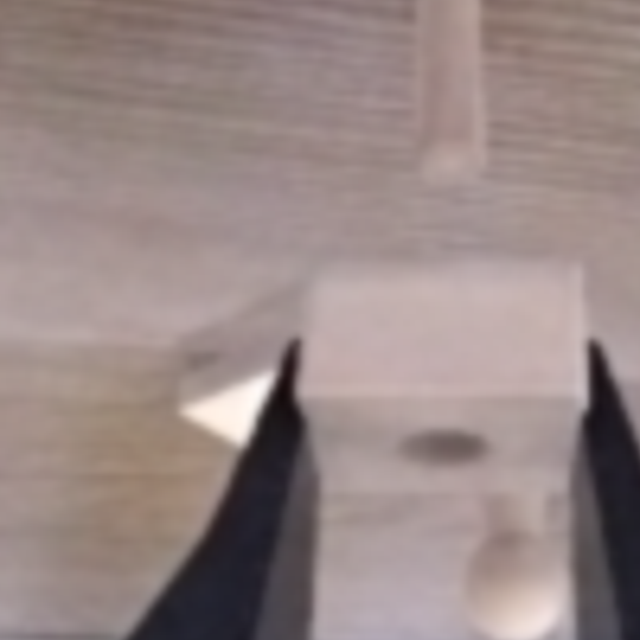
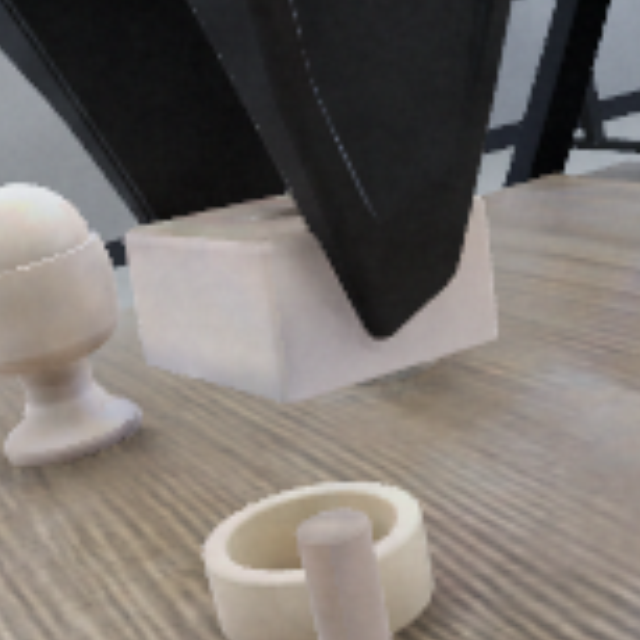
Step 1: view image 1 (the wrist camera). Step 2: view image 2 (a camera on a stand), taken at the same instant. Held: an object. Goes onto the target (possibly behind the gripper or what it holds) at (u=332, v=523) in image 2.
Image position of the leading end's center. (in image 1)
(445, 318)

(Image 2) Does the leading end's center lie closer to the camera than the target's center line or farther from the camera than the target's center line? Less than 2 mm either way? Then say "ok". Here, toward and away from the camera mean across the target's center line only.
ok

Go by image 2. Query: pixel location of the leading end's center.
(315, 350)

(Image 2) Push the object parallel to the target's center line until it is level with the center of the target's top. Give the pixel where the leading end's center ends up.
(351, 517)

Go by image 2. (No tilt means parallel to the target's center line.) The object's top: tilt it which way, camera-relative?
Toward the camera.

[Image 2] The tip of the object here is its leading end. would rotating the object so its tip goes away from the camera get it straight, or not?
yes

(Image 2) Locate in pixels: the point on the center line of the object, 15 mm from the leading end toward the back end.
(296, 216)

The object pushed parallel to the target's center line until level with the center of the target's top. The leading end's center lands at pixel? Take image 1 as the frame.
(444, 178)

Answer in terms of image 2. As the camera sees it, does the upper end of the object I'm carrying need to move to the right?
No

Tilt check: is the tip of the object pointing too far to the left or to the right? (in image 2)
left

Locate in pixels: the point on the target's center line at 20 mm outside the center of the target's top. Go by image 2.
(295, 361)

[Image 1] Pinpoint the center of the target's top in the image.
(450, 166)

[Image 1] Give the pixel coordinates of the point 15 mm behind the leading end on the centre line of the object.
(444, 443)

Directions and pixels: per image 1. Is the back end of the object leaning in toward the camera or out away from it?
away
